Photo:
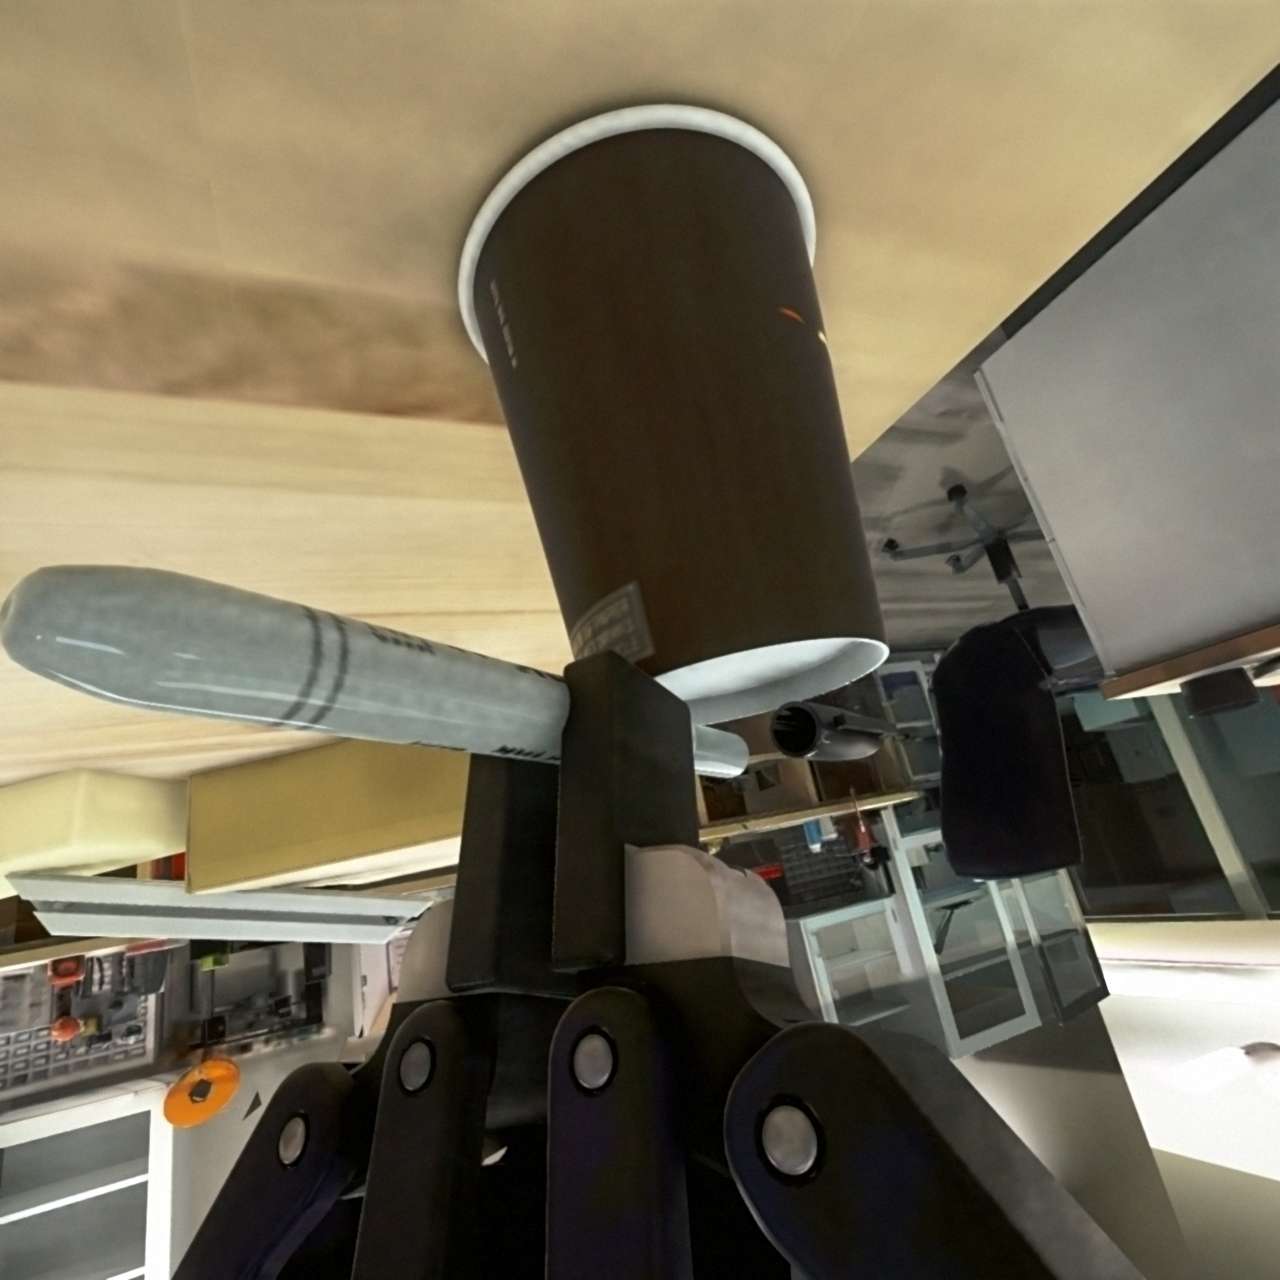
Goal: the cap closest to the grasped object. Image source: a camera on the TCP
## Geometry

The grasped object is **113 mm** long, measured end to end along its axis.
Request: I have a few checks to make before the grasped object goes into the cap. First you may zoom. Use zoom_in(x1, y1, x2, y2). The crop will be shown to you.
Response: zoom_in(630, 640, 860, 870)
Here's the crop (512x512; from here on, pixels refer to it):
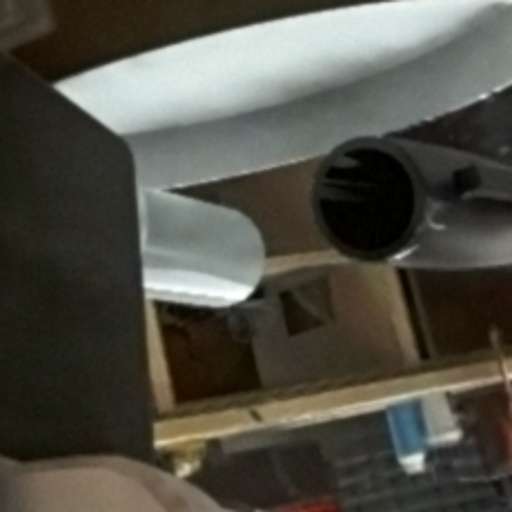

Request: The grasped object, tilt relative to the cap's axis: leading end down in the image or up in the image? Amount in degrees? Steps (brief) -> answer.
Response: Leading end at [219, 256]
10 mm back along its center line: [170, 247]
If it were straight, that would be at [159, 253]
The difference has a component of 7.8 px up in the image
At about 11.8 px/mm, that's 7.8 / 11.8 = 0.7 mm
Its tail end leans asin(0.7 / 10) = 4° that way, so its leading end points down in the image
Answer: 4° down

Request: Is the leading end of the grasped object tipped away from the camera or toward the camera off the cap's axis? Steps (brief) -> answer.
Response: Leading end at [219, 256]
10 mm back along its center line: [170, 247]
If it were straight, that would be at [159, 253]
The difference has a component of 10.2 px toward the camera
At about 9.9 px/mm, that's 10.2 / 9.9 = 1.0 mm
Its tail end leans asin(1.0 / 10) = 6° that way, so its leading end points away from the camera
Answer: Away

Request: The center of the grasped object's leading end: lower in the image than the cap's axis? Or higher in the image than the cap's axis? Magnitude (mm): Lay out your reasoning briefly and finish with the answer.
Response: Leading end at [219, 256], cap at [366, 198]
Gap along the axis ≈ 20.7 mm
Pushed straight in, it lands at [323, 261]
Its miss has a component of 66.4 px down in the image
Scale that way ≈ 9.99 px/mm
Offset = 66.4 / 9.99 = 6.6 mm
Answer: 6.6 mm lower

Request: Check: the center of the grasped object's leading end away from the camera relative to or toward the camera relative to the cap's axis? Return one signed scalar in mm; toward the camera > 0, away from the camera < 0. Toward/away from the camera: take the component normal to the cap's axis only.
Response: -4.3

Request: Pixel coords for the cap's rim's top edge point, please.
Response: [368, 146]
